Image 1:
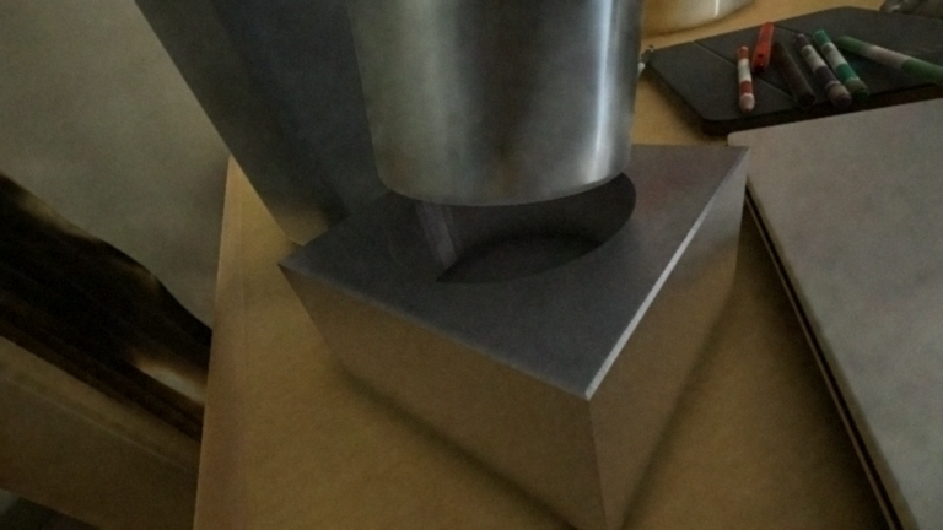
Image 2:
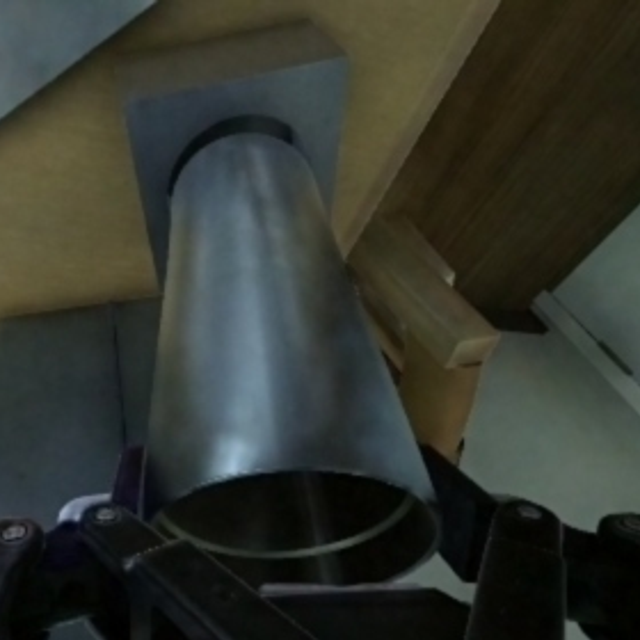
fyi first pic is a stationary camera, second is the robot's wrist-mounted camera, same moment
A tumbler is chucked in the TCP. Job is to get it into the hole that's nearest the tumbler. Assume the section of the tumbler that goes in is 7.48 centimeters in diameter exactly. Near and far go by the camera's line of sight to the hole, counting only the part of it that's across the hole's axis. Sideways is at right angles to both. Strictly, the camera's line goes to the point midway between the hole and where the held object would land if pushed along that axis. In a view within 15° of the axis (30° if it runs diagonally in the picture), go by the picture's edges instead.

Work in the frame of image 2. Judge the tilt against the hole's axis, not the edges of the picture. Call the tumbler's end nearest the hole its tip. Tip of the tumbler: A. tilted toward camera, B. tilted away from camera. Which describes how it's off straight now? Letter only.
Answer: B
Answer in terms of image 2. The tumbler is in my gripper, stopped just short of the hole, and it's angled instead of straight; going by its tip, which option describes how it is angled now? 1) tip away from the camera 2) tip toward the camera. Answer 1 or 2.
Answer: 1
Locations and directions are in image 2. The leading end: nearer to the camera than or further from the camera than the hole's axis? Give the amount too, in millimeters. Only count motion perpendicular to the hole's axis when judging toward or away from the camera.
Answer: nearer, 1.1 mm
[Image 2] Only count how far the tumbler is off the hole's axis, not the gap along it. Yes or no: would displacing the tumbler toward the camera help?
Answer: No
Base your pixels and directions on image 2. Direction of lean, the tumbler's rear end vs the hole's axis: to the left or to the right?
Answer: left
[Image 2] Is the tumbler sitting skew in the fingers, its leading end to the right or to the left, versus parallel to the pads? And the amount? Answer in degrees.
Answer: right, 2 deg
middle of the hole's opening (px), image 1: (505,207)
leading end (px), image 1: (500,164)
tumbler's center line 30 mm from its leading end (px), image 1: (496,56)
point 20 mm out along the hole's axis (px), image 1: (492,149)
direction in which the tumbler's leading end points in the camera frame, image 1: [0.08, 0.87, 0.48]
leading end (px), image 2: (242,203)
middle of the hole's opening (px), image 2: (239,189)
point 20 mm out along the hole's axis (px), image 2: (248,209)
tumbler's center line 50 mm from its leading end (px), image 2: (249,257)
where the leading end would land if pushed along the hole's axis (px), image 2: (236,189)
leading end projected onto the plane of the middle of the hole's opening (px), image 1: (509,204)
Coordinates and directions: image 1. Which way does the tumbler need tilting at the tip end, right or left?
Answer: Right
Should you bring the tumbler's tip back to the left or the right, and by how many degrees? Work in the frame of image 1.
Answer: The right, 10°
